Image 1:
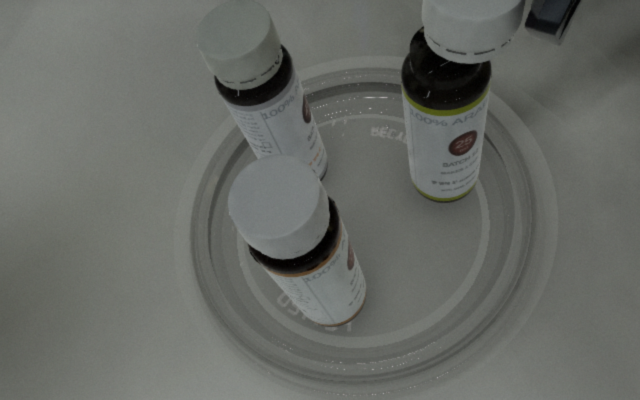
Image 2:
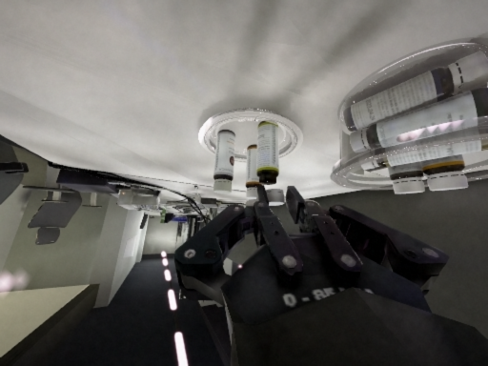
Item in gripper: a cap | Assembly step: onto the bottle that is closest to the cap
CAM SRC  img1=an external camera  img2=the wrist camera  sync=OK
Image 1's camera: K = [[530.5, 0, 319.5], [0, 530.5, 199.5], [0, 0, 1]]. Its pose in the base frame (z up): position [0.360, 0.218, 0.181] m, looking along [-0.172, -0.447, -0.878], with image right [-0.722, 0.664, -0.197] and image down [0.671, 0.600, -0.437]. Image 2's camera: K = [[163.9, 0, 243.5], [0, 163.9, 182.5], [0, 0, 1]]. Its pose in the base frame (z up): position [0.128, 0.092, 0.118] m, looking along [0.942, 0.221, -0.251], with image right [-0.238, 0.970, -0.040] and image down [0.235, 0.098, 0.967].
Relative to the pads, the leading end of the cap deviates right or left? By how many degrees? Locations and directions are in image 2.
0 degrees
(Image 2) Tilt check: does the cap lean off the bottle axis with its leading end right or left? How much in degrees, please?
Left, 2 degrees
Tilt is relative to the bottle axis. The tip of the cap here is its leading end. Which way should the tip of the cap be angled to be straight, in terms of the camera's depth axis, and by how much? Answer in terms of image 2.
Toward the camera, 3°
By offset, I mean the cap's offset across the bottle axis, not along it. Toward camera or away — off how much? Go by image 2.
1.9 mm away from the camera.
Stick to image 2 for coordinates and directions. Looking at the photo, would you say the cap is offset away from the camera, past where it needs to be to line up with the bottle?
Yes
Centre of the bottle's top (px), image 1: (445, 45)
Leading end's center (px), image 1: (468, 30)
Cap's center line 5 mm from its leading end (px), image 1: (471, 14)
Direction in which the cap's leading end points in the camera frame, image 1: [0.14, 0.47, 0.87]
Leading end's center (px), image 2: (273, 191)
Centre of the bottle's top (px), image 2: (267, 182)
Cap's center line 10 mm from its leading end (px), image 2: (273, 200)
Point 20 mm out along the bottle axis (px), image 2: (267, 201)
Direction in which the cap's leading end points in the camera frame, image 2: [0.01, -0.95, 0.31]
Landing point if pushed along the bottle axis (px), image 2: (273, 183)
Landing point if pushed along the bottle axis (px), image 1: (466, 56)
